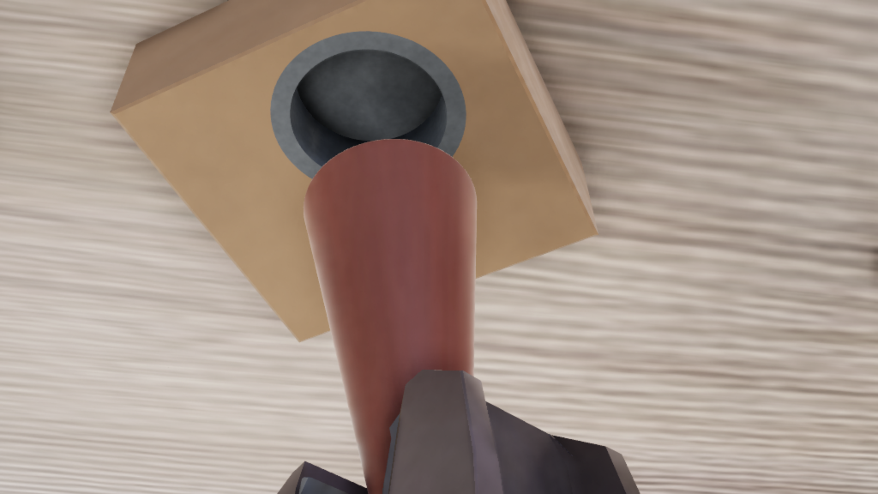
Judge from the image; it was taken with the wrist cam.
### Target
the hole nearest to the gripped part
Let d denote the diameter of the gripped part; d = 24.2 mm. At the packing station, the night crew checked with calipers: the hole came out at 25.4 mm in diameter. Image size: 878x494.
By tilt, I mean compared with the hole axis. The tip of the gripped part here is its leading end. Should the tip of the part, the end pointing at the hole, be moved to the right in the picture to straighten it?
Yes
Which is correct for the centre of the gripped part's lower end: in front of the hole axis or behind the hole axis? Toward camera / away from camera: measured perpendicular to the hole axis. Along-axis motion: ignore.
In front
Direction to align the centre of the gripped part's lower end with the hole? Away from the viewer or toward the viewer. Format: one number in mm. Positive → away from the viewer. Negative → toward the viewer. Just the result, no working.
+3.7
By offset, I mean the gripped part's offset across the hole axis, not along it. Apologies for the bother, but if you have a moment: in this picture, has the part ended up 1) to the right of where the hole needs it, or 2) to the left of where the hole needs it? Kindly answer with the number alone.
1
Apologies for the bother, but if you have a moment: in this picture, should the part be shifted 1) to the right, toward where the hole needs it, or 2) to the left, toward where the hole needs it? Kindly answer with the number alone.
2
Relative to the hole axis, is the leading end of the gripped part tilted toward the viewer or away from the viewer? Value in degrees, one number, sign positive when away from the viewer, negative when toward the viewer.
-1
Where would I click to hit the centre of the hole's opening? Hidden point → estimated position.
(368, 118)
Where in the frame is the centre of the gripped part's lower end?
(390, 207)
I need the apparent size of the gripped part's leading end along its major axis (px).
173
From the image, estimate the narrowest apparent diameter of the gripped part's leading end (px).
132
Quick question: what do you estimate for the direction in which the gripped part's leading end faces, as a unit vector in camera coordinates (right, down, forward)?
[-0.10, -0.67, 0.73]
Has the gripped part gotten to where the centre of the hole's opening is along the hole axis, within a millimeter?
No
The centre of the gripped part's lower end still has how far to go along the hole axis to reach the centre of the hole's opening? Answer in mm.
27.5 mm
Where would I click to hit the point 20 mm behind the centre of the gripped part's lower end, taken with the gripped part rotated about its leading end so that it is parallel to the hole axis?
(389, 307)
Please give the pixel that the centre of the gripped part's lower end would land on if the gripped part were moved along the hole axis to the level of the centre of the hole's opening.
(391, 99)
